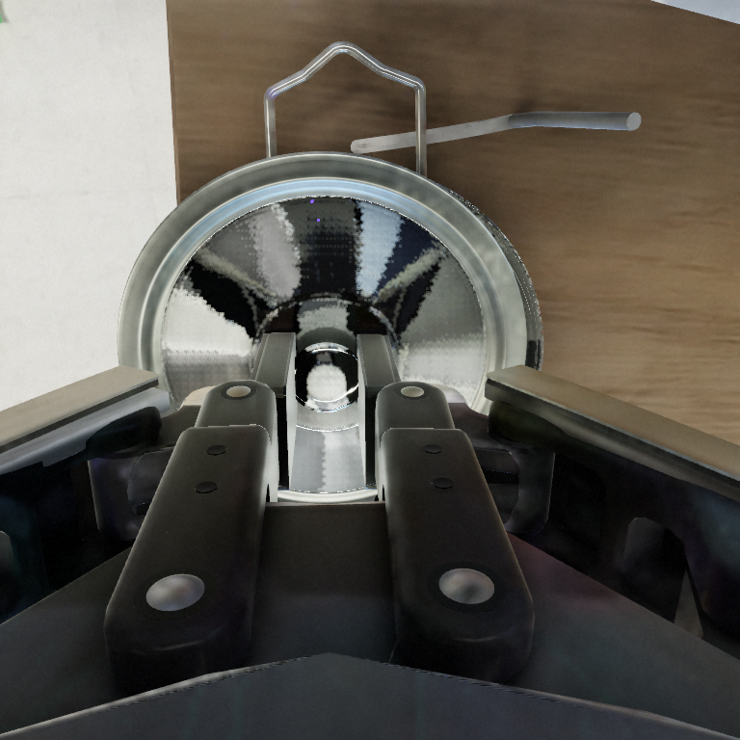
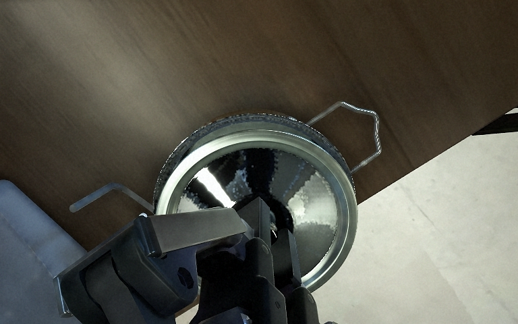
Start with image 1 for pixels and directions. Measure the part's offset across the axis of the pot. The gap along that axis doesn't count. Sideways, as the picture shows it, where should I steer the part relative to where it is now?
Further right

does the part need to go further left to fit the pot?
no

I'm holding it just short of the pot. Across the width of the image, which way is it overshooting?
To the left.

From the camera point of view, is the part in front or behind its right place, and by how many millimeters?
In front, 3 mm

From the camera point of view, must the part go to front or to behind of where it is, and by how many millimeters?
To behind, 3 mm

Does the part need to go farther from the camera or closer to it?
Farther from the camera, by 3 mm.
